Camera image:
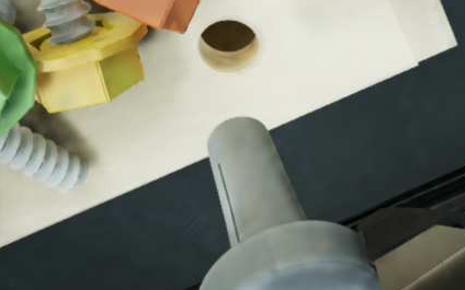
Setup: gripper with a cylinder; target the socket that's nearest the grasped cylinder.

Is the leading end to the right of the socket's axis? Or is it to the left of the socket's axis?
right

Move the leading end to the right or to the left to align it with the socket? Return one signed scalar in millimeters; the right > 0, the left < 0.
-1.6

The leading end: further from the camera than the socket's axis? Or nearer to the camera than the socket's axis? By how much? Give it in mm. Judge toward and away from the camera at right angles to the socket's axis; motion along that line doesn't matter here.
further, 0.6 mm

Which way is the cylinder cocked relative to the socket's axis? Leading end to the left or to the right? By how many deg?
left, 10°

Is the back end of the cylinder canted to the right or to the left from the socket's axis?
right

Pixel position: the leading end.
(238, 141)

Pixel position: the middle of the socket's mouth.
(228, 47)

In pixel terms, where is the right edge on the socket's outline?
(259, 46)

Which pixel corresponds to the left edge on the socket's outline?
(197, 47)

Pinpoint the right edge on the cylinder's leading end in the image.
(269, 137)

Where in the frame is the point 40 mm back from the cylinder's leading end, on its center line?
(282, 269)

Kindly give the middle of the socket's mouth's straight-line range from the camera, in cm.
20.9 cm

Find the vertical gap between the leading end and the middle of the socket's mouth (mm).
42.1 mm

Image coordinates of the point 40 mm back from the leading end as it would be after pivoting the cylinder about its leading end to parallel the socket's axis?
(243, 273)

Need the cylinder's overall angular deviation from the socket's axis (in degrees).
10°
